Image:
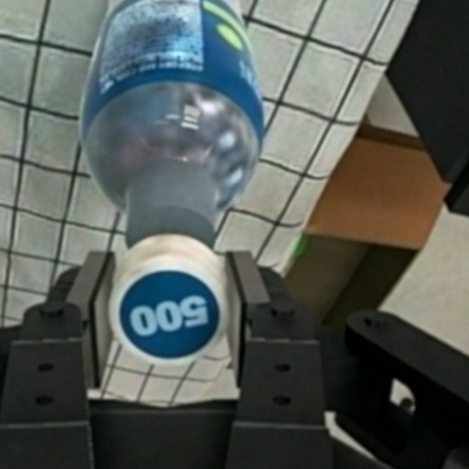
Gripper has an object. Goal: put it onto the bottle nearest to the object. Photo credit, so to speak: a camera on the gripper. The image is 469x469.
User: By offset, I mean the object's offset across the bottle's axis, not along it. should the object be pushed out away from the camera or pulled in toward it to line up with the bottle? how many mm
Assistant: pulled in toward the camera, 9.2 mm
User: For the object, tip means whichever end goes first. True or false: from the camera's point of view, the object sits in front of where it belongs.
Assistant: False
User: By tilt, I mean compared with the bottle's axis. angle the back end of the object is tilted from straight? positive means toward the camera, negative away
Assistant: +27°
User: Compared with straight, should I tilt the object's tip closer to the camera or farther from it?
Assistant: Closer to the camera.
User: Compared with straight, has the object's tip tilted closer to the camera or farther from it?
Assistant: Farther from the camera.
